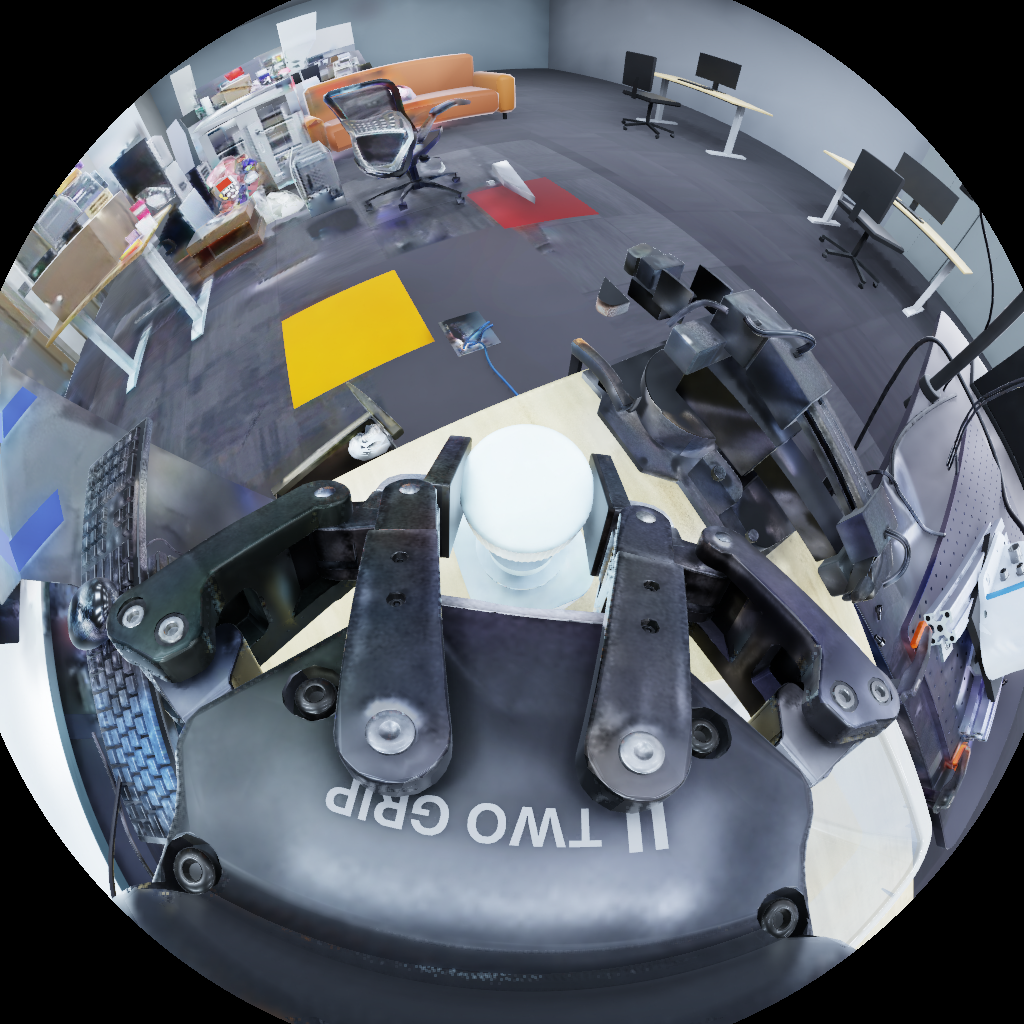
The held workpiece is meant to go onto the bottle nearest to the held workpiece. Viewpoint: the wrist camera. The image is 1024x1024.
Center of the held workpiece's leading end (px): (525, 502)
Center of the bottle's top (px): (522, 535)
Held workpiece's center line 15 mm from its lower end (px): (526, 489)
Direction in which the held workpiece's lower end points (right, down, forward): [0.00, 0.23, 0.97]
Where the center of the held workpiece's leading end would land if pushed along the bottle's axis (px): (524, 520)
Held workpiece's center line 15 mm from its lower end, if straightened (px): (525, 485)

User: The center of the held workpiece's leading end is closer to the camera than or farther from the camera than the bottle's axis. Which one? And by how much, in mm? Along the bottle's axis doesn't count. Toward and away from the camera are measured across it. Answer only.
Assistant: 5.8 mm farther

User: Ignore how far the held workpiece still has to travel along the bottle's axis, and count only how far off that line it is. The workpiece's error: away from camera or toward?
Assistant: Away from the camera.

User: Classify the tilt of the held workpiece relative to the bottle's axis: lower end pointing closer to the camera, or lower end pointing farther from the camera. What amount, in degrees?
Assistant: 6 degrees farther
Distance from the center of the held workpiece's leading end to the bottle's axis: 5.8 mm
